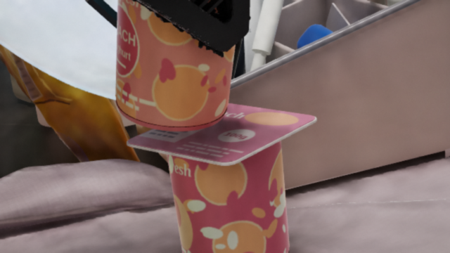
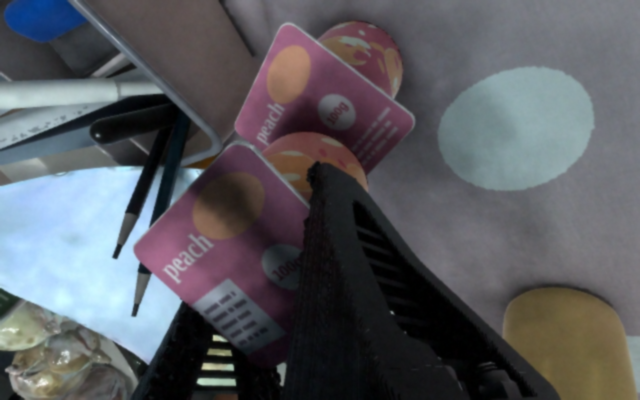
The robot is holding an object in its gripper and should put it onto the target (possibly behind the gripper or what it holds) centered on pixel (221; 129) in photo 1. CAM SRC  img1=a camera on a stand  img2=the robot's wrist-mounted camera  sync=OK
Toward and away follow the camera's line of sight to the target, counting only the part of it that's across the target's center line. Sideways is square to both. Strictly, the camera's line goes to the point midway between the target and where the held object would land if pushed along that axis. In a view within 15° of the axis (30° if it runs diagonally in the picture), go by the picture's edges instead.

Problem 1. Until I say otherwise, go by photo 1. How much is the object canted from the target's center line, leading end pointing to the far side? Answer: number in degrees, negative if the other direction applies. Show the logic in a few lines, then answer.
Leading end at [171, 107]
30 mm back along its center line: [176, 43]
If it were straight, that would be at [162, 40]
The difference has a component of 2.2 px to the near side
At about 0.53 px/mm, that's 2.2 / 0.53 = 4.2 mm
Its tail end leans asin(4.2 / 30) = 8° that way, so its leading end points to the far side
Answer: +8
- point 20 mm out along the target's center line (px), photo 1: [216, 85]
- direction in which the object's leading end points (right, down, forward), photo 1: [-0.09, 0.90, 0.43]
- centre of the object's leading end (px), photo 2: [313, 182]
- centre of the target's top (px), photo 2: [314, 126]
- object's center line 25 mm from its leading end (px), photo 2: [295, 211]
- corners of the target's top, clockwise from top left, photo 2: [284, 15], [421, 122], [336, 206], [230, 129]
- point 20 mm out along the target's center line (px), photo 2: [295, 151]
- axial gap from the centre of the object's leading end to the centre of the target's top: 12.3 mm
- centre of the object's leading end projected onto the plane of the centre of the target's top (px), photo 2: [323, 166]
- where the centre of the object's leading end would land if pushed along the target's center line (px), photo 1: [175, 134]
